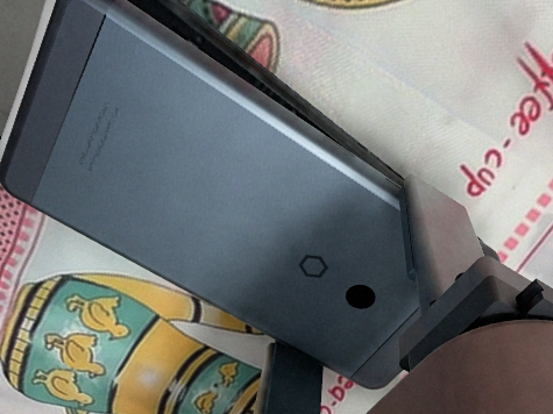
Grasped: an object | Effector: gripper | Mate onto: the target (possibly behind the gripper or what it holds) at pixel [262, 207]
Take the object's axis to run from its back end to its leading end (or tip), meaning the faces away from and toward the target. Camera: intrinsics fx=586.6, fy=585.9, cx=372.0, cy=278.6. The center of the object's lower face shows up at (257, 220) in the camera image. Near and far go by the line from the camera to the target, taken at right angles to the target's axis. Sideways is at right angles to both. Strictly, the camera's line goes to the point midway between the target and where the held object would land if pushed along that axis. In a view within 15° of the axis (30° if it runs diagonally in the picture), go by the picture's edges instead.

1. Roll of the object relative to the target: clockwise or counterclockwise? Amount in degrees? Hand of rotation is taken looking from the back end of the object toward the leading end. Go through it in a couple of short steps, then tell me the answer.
Across its leading end, its midline runs from (31, 83) to (438, 330)
Matched to the target, that would run from (36, 70) to (430, 337)
So it's rolled about 3° counterclockwise
=> 3 deg counterclockwise
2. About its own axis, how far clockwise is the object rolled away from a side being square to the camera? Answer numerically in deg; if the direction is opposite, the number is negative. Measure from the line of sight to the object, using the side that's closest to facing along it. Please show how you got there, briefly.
Across its leading end, its midline runs from (31, 83) to (438, 330)
Square to the camera, that would run from (24, 113) to (455, 311)
So it's rolled about 8° clockwise
=> 8
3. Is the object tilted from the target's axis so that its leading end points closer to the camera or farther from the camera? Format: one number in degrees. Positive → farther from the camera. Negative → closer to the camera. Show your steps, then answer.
Leading end at (257, 220)
10 mm back along its center line: (250, 236)
If it were straight, that would be at (251, 234)
The difference has a component of 2.3 px farther from the camera
At about 2.79 px/mm, that's 2.3 / 2.79 = 0.8 mm
Its back end leans asin(0.8 / 10) = 5° that way, so its leading end points closer to the camera
=> -5
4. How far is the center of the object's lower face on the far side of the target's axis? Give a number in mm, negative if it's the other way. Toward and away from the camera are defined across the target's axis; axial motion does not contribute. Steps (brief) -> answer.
Leading end at (257, 220), target at (262, 207)
Gap along the axis ≈ 8.7 mm
Pushed straight on, it lands at (263, 210)
Its miss has a component of 1.6 px farther from the camera
Scale that way ≈ 2.63 px/mm
Offset = 1.6 / 2.63 = 0.6 mm
=> 0.6
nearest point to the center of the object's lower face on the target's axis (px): (256, 218)
